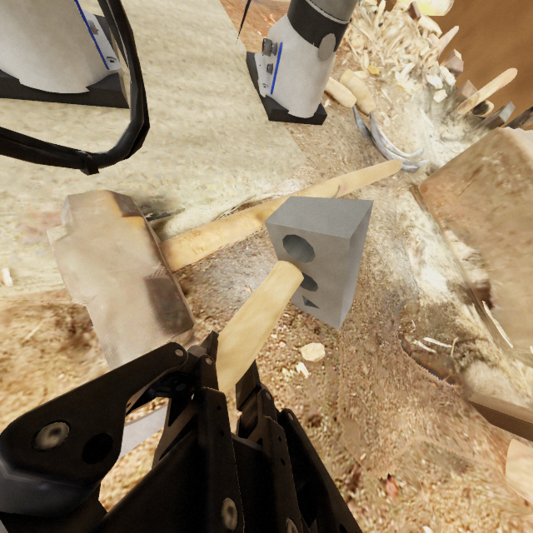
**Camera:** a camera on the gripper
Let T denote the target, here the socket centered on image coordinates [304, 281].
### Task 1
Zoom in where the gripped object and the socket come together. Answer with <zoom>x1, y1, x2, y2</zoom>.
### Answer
<zoom>190, 190, 370, 370</zoom>
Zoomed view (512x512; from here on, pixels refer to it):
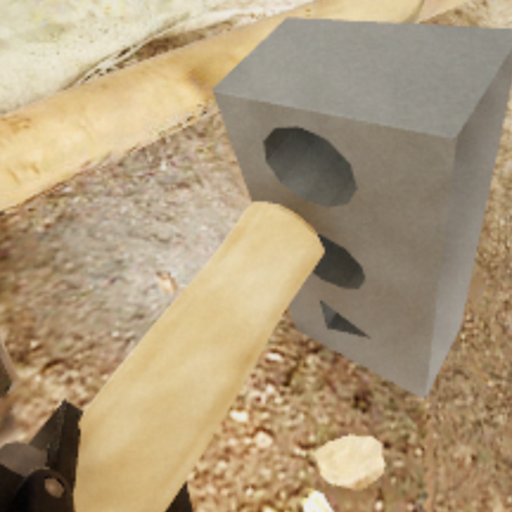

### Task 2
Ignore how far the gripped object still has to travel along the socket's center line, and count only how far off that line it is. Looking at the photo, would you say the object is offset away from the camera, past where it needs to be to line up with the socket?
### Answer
No

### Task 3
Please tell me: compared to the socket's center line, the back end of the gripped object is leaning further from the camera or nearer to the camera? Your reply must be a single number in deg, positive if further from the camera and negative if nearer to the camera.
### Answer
4

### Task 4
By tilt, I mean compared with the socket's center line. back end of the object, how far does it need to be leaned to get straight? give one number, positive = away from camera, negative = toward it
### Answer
-4°

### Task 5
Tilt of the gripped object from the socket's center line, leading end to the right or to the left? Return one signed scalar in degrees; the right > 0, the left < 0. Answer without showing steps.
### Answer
-2

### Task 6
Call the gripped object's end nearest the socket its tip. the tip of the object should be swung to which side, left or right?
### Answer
right

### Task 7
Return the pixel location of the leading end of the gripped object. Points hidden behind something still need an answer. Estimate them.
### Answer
(287, 227)

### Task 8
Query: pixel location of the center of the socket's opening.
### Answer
(326, 261)

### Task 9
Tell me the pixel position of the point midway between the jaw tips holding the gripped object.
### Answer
(105, 461)

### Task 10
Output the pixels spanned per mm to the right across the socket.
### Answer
2.5

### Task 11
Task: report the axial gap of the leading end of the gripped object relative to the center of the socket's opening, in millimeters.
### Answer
9.6 mm

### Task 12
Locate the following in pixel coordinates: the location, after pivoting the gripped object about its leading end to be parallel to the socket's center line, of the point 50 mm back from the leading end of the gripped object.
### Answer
(203, 337)

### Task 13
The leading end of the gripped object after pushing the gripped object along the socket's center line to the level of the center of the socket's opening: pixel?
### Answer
(301, 209)
